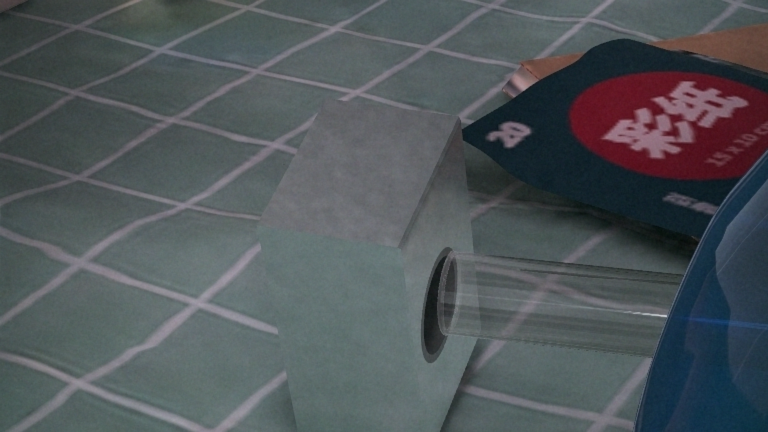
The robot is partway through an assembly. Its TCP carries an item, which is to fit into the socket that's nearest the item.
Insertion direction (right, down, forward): [-0.94, -0.15, 0.30]
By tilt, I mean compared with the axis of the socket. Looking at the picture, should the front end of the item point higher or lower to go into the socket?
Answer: higher
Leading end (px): [447, 292]
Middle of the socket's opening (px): [439, 305]
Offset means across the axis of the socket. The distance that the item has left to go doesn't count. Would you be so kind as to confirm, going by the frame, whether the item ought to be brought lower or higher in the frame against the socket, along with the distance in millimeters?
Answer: Lower, 3 mm
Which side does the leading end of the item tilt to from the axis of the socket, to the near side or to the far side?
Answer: Near side
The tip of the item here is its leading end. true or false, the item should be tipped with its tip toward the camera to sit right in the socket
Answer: false
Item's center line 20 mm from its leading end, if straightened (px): [532, 306]
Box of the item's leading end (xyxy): [436, 249, 458, 335]
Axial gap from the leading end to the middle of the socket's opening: 0.1 cm
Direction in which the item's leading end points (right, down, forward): [-0.96, -0.09, 0.27]
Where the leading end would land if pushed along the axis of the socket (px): [442, 291]
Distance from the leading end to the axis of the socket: 0.3 cm
